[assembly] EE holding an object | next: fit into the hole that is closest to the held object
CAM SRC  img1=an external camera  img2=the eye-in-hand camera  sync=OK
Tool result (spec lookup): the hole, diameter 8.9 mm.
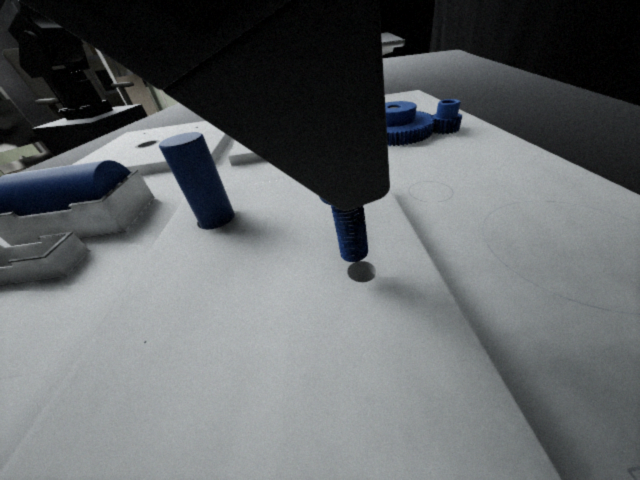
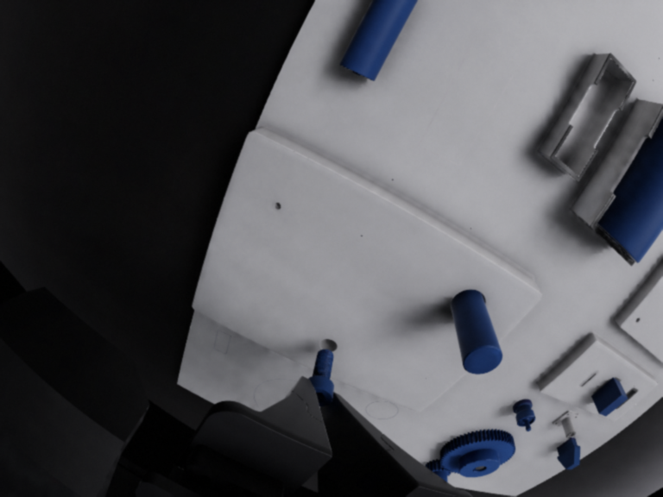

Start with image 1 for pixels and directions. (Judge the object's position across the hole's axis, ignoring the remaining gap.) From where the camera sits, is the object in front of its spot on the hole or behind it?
in front
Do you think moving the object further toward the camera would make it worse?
Yes
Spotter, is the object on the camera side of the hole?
Yes
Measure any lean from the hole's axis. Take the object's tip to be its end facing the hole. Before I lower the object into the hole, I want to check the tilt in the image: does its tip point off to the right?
Yes
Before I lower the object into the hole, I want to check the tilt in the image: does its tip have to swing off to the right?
No
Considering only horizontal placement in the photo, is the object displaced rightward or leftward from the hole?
It's displaced leftward.
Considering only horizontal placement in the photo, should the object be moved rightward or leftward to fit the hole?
It should be moved rightward.
